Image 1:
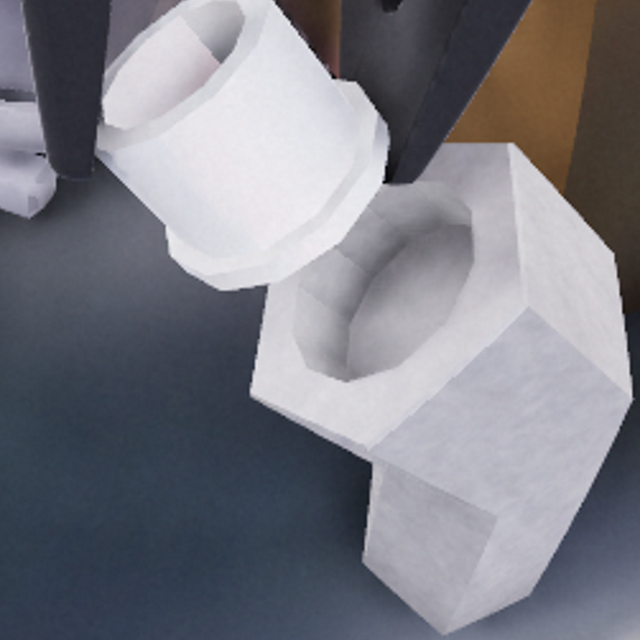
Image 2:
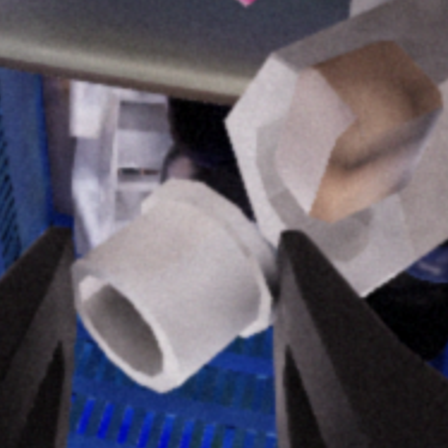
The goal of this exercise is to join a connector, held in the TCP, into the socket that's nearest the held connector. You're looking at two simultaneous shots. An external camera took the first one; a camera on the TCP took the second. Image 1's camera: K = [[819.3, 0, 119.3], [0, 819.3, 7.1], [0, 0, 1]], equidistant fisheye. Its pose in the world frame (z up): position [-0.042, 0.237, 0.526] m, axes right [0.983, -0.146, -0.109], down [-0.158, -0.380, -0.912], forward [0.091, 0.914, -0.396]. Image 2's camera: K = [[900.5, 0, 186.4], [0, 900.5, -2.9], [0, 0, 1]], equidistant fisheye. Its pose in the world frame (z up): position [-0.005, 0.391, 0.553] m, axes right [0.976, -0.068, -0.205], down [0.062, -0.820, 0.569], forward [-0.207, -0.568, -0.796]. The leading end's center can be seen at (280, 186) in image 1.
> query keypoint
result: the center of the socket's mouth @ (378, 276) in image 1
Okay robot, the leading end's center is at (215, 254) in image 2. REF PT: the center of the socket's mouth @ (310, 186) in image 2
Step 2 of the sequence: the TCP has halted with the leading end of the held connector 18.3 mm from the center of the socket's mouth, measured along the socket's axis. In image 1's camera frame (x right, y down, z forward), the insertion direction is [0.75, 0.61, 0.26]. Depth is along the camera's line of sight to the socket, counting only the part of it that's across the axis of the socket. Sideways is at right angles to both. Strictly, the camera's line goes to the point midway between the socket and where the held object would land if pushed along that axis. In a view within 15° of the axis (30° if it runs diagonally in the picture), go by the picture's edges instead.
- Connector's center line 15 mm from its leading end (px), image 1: (186, 78)
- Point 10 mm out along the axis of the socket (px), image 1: (320, 232)
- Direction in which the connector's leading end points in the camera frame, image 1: [0.62, 0.72, 0.31]
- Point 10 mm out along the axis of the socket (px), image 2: (256, 215)
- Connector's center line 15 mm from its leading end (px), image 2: (133, 317)
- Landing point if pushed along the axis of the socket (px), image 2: (316, 198)
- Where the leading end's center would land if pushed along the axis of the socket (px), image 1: (392, 274)

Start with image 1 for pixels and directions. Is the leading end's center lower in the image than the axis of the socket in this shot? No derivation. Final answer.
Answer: No

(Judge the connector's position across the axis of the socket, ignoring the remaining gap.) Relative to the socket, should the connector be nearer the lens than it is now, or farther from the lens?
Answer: Farther

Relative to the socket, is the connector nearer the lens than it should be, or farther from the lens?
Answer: Nearer

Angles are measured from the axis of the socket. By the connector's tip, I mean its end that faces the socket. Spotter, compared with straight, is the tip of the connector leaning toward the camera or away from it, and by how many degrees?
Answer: Away from the camera, 4°

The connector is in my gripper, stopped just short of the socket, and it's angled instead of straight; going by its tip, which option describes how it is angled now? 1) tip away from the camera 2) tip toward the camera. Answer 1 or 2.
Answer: 1

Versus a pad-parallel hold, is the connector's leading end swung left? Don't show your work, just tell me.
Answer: No
